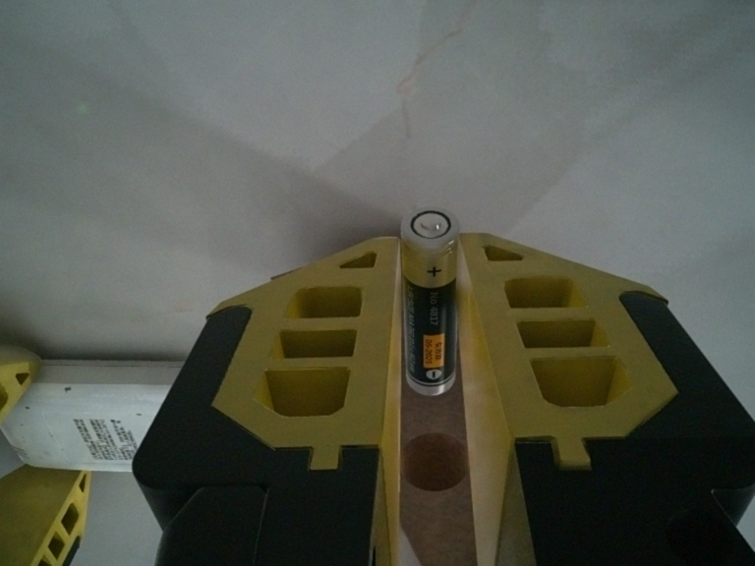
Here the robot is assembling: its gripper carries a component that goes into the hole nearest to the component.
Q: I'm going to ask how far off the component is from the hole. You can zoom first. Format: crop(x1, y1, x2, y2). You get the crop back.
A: crop(240, 160, 600, 520)
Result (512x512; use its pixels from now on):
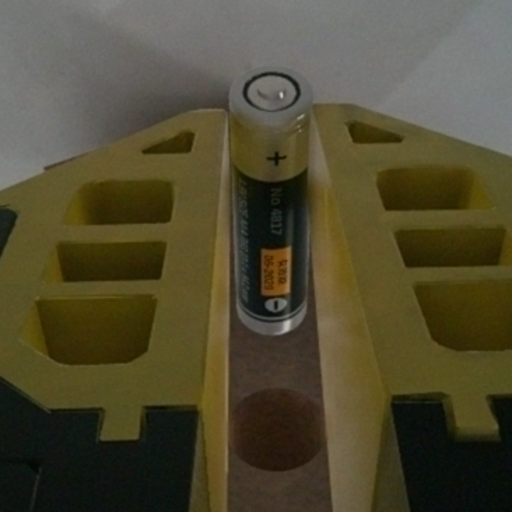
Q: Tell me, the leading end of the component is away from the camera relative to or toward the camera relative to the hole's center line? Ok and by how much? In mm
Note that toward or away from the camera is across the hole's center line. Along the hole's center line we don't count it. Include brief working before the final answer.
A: Leading end at (271, 309), hole at (276, 428)
Gap along the axis ≈ 25.1 mm
Pushed straight in, it lands at (276, 412)
Its miss has a component of 16.4 px away from the camera
Scale that way ≈ 5.17 px/mm
Offset = 16.4 / 5.17 = 3.2 mm
=> Away, 3.2 mm
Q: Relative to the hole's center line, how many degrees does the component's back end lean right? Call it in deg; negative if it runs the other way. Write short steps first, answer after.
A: Leading end at (271, 309)
30 mm back along its center line: (271, 169)
If it were straight, that would be at (264, 156)
The difference has a component of 6.8 px right
At about 7.78 px/mm, that's 6.8 / 7.78 = 0.9 mm
Its back end leans asin(0.9 / 30) = 2° that way, so its leading end points left
=> 2
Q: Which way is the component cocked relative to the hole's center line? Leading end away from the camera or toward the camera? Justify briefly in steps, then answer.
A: Leading end at (271, 309)
30 mm back along its center line: (271, 169)
If it were straight, that would be at (264, 156)
The difference has a component of 12.8 px toward the camera
At about 5.16 px/mm, that's 12.8 / 5.16 = 2.5 mm
Its back end leans asin(2.5 / 30) = 5° that way, so its leading end points away from the camera
=> Away
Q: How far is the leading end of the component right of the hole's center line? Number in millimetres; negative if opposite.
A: 0.1
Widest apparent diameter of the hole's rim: 100 px
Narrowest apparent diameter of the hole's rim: 83 px
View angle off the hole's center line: 35°
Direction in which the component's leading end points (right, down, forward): [0.05, 0.68, 0.73]
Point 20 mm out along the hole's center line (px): (272, 348)
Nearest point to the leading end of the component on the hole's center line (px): (271, 326)
